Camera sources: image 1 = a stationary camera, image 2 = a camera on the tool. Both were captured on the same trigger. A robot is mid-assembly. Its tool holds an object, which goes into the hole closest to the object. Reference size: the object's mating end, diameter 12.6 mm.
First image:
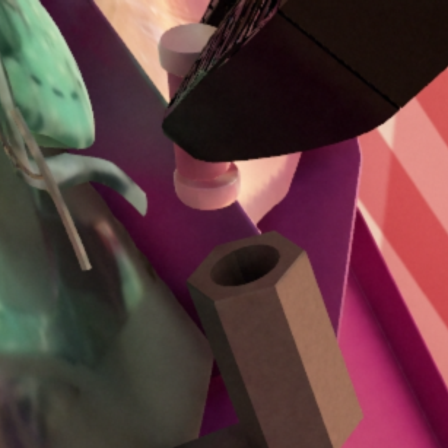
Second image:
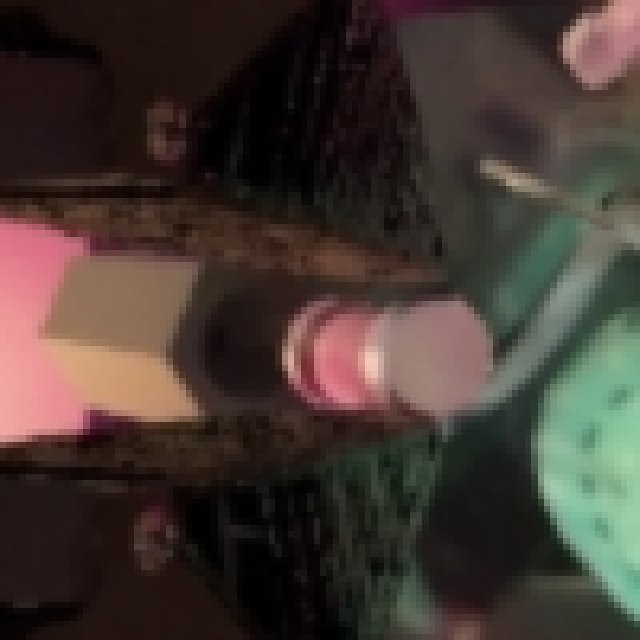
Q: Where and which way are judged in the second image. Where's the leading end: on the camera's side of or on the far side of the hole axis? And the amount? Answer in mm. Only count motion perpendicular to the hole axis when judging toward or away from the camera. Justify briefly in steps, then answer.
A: The second image: leading end at (333, 352), hole at (250, 344)
The first image: leading end at (208, 194), hole at (244, 265)
Let g be the gap along the axis, d the offset away from the second image's camera, and s the offset downward in the second image
s ≈ -0.4 mm
In the second image it looks 9.8 mm out along the axis: 0.48 g + 0.88 d = 9.8
In the first image it looks 15.0 mm out along the axis: 0.87 g + 0.21 d + 0.45 s = 15.0
Solving: g = 17.0 mm, d = 1.9 mm
So: Far side, 1.9 mm

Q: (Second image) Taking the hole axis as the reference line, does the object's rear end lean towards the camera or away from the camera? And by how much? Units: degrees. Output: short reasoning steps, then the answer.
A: Leading end at (333, 352)
30 mm back along its center line: (411, 369)
If it were straight, that would be at (481, 372)
The difference has a component of 63.8 px towards the camera
At about 7.92 px/mm, that's 63.8 / 7.92 = 8.1 mm
Its rear end leans asin(8.1 / 30) = 16° that way, so its leading end points away from the camera
So: Towards, 16°
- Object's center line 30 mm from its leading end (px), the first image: (201, 54)
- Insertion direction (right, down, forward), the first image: [0.34, 0.82, 0.47]
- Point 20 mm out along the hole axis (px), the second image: (333, 356)
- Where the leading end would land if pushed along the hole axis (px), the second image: (263, 343)
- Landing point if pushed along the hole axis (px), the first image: (235, 267)

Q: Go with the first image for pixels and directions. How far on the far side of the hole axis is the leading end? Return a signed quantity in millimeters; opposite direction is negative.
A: 0.4
